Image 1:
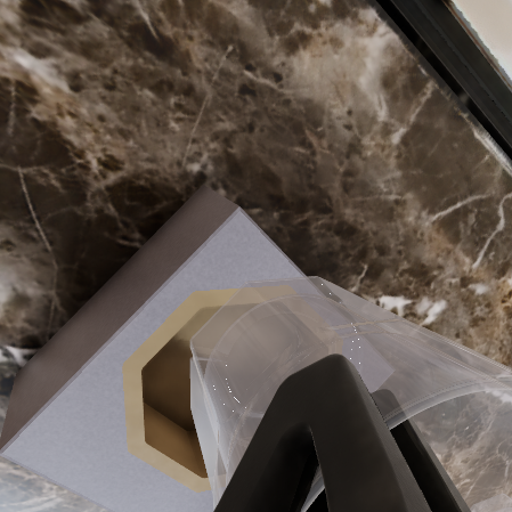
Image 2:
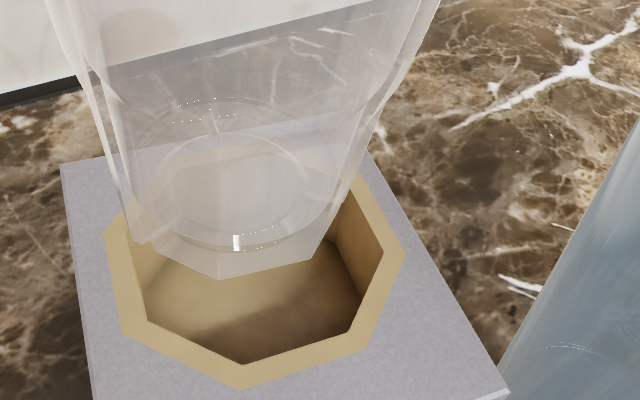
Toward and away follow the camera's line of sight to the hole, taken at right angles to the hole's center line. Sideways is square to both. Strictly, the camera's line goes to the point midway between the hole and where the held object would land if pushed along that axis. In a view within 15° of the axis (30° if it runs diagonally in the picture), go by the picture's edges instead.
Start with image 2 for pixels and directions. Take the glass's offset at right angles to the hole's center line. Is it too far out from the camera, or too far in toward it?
Too far out from the camera, 16.7 mm.
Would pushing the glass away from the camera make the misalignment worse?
Yes
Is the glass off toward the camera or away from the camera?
away from the camera
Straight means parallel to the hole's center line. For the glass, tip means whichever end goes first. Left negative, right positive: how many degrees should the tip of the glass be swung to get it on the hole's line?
3°
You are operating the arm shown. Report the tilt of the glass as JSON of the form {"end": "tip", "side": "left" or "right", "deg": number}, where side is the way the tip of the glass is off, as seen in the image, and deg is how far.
{"end": "tip", "side": "left", "deg": 3}
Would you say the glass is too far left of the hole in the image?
Yes
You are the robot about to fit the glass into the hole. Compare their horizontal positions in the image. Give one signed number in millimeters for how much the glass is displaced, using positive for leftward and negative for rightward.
+6.6 mm
